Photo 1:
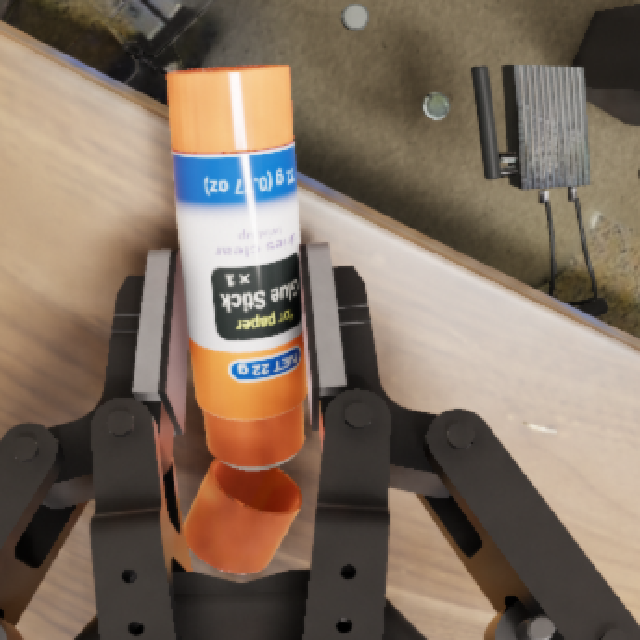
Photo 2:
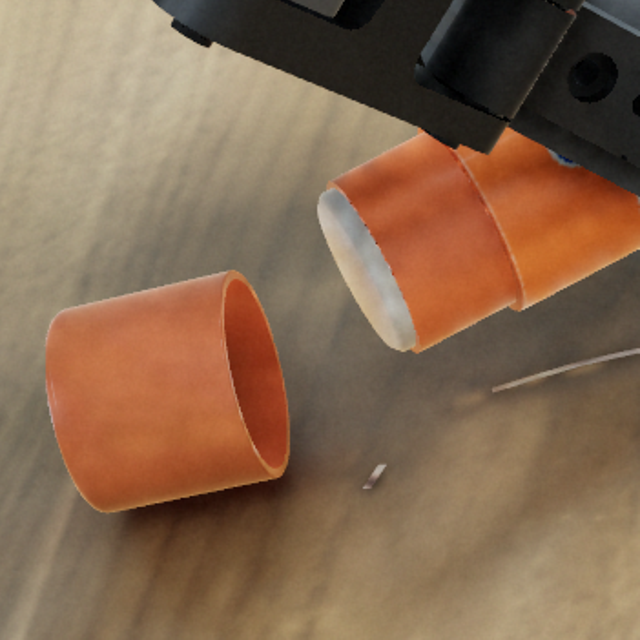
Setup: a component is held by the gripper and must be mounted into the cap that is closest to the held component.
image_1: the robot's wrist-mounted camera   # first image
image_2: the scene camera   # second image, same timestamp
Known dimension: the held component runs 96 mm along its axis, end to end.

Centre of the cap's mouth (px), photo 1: (256, 483)
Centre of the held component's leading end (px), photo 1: (256, 447)
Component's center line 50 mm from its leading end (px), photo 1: (241, 266)
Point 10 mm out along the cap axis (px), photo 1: (270, 455)
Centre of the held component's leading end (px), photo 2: (356, 276)
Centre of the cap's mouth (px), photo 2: (256, 373)
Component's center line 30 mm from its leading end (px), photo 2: (561, 169)
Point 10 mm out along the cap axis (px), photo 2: (330, 357)
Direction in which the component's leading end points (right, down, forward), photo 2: [-0.88, 0.46, -0.08]
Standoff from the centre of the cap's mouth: 15.3 mm
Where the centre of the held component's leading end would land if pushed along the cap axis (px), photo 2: (243, 301)
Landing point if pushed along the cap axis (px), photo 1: (235, 491)
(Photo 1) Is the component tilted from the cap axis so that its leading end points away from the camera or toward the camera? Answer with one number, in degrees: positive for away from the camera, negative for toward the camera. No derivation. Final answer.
9
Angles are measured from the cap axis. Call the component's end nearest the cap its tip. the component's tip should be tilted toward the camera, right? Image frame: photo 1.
yes
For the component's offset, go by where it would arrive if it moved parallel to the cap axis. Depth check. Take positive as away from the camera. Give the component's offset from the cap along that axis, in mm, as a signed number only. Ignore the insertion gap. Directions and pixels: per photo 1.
-8.5
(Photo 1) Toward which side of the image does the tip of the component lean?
Right
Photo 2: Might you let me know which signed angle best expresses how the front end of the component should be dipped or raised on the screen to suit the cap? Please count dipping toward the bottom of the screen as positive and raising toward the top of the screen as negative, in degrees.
-15°
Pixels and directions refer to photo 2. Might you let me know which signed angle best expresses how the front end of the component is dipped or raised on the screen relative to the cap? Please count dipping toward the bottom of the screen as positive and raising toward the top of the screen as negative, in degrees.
+15°
